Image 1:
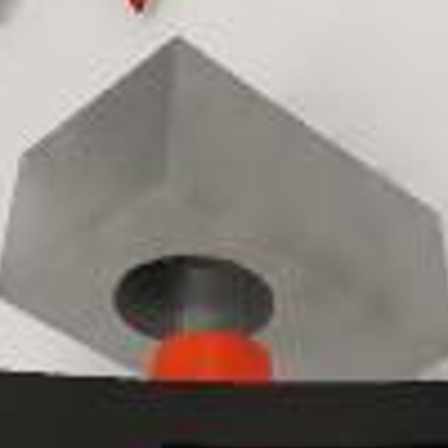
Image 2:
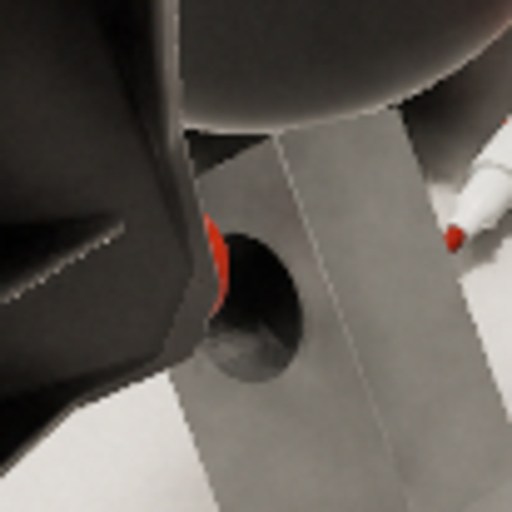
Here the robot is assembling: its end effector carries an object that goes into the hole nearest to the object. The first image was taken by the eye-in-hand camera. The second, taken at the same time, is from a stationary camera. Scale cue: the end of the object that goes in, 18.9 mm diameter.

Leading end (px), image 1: (212, 364)
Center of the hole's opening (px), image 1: (193, 303)
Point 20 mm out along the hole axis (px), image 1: (188, 411)
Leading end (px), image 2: (185, 261)
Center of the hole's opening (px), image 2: (241, 309)
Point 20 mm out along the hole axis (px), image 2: (153, 340)
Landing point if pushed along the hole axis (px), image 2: (284, 231)
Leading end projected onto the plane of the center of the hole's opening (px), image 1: (216, 241)
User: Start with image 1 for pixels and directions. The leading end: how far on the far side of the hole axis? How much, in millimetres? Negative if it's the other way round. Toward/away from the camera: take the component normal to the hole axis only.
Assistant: -16
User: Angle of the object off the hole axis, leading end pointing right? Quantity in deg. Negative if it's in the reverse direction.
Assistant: 0
